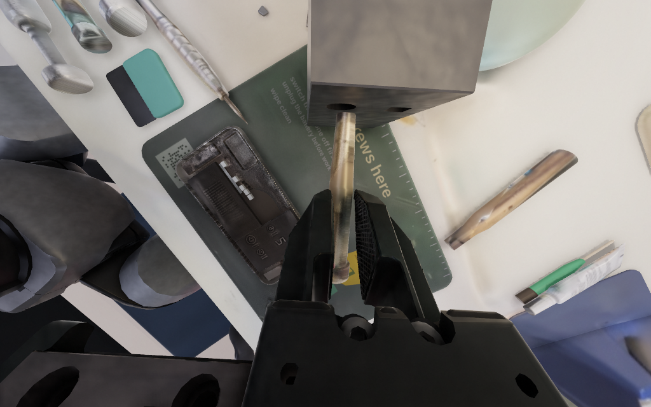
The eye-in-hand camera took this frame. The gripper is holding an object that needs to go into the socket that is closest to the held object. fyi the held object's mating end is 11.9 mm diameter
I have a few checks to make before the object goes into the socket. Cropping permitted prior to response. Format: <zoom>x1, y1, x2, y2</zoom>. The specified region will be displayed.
<zoom>300, 80, 420, 200</zoom>
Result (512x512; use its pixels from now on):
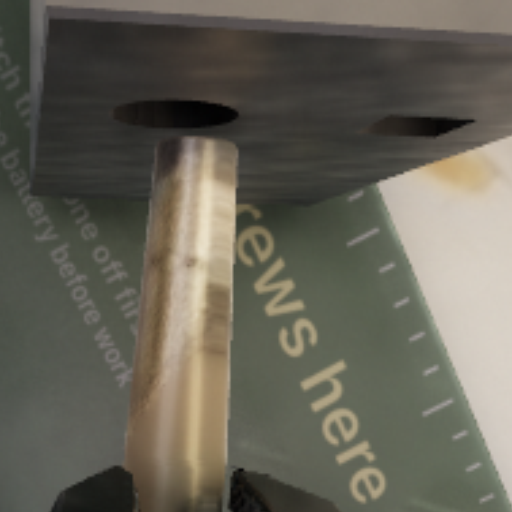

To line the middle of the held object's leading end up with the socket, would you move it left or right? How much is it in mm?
Left, 2.7 mm

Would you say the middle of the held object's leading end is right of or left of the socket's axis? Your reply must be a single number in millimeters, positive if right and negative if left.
2.7

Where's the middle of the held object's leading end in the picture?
(196,143)

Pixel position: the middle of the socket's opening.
(173,115)

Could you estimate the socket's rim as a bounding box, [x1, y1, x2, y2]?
[109, 99, 238, 128]

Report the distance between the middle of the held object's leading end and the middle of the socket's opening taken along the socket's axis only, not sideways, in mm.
2.6 mm

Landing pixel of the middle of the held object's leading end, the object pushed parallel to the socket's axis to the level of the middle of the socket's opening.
(198,118)
